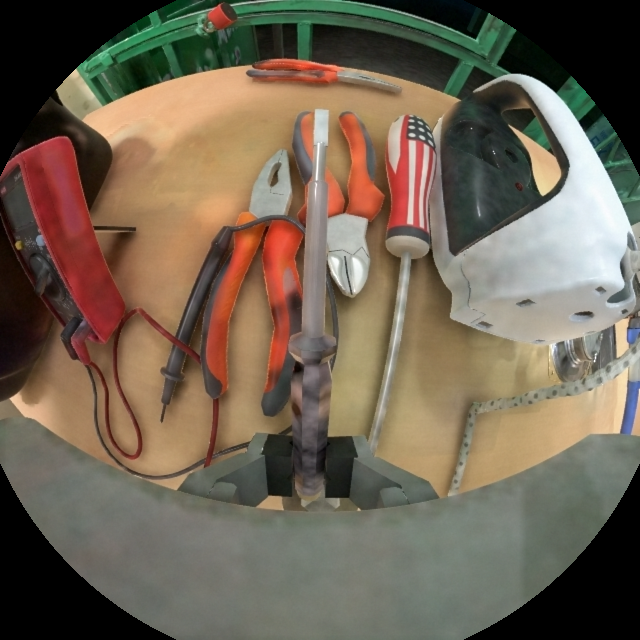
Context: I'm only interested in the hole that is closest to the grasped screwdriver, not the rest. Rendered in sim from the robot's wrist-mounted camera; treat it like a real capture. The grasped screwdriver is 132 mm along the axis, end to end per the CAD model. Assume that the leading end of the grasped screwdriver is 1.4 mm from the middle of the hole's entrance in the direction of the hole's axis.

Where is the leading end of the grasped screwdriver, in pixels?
(308,492)

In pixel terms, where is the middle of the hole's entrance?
(320,499)

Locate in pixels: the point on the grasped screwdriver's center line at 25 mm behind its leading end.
(309,459)

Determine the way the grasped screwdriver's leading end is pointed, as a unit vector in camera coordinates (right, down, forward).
[-0.04, 0.95, 0.32]

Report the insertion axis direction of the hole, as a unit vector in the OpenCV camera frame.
[-0.03, 0.95, 0.30]

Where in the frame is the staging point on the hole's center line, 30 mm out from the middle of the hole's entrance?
(323,457)

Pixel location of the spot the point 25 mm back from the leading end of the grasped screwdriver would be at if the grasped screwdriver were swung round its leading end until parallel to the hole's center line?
(309,458)

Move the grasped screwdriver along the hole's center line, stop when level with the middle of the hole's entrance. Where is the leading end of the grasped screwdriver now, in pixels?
(308,494)

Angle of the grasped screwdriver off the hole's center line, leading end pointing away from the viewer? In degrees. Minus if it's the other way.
1

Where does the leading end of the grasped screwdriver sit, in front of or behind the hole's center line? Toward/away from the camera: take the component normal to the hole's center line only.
behind

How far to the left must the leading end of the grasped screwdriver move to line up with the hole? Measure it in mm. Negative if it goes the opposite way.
-5

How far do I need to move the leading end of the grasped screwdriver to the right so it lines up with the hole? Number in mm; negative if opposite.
5

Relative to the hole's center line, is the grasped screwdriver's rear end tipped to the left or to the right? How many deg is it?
1° right

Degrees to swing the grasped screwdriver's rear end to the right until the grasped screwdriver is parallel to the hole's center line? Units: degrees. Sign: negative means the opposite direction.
-1
